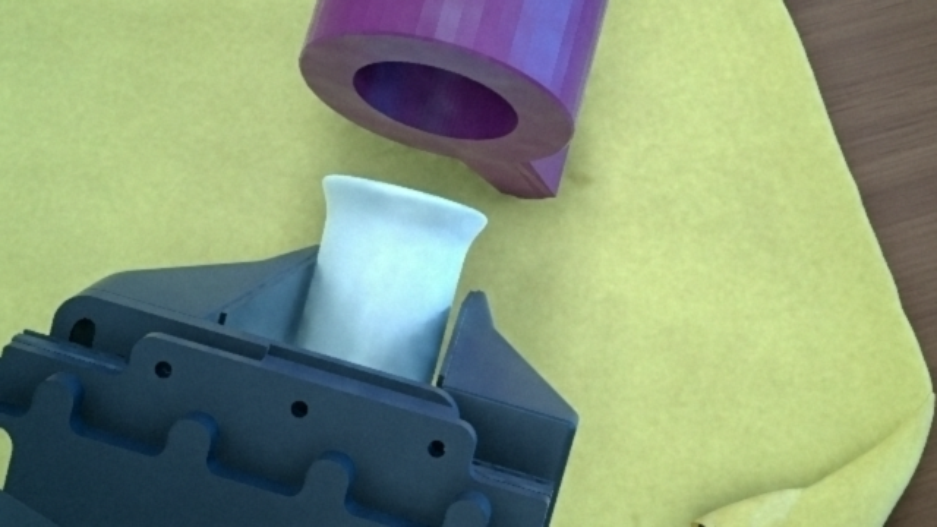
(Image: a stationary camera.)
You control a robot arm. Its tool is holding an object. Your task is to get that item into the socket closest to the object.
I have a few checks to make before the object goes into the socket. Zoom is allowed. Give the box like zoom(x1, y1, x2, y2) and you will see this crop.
zoom(210, 0, 610, 400)
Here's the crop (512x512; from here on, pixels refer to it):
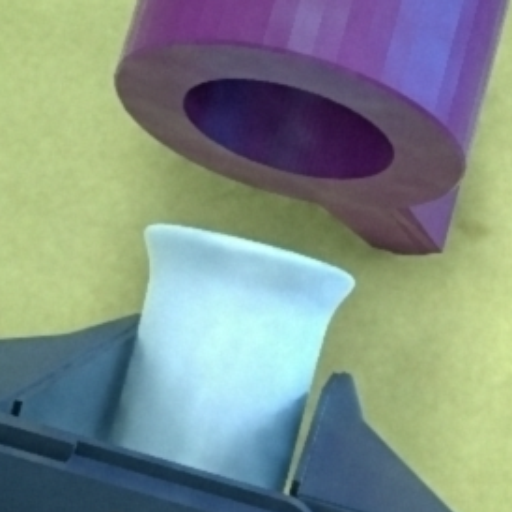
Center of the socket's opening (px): (288, 130)
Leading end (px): (251, 250)
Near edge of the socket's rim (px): (300, 88)
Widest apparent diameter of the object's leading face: 216 px
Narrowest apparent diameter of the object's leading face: 20 px
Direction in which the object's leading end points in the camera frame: [0.24, -0.97, 0.07]
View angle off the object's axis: 85 degrees
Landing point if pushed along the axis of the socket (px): (285, 130)
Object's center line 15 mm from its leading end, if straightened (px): (223, 350)

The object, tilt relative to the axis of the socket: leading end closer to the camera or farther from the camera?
Closer

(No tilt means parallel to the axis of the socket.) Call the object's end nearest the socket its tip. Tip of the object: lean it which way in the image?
Right

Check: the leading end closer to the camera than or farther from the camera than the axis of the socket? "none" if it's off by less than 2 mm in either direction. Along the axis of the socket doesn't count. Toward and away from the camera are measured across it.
none

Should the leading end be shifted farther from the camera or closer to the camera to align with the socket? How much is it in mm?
0 mm
